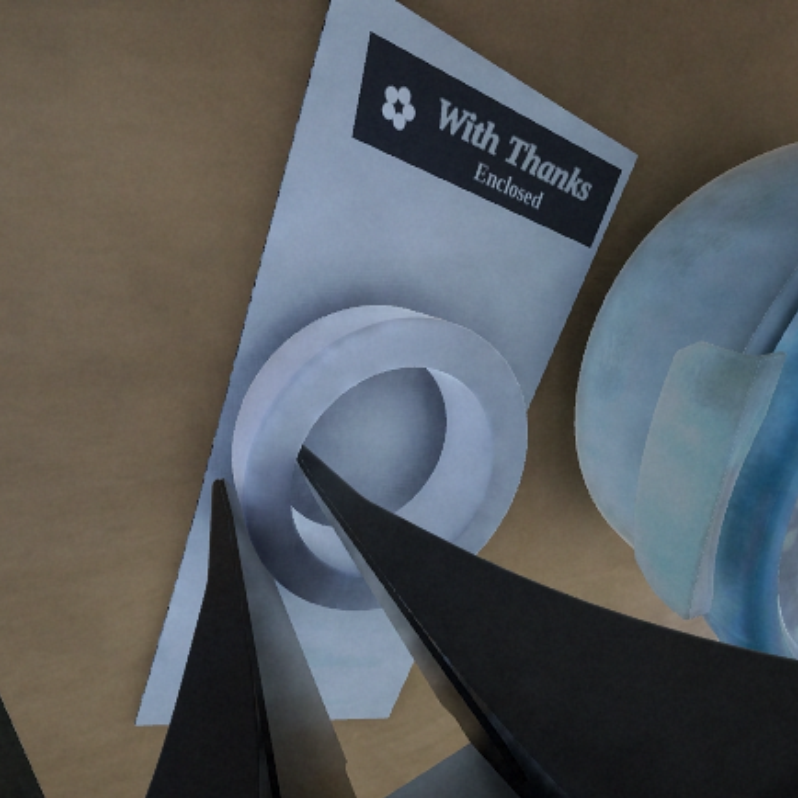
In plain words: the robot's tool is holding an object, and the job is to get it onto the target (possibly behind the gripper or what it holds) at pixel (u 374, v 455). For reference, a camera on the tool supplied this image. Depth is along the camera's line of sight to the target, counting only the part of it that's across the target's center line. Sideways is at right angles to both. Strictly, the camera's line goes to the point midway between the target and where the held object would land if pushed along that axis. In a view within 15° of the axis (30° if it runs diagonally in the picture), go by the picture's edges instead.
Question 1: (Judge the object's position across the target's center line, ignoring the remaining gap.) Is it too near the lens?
Yes
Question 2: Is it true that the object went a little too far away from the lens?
No
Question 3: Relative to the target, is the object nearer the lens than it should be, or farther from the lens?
Nearer
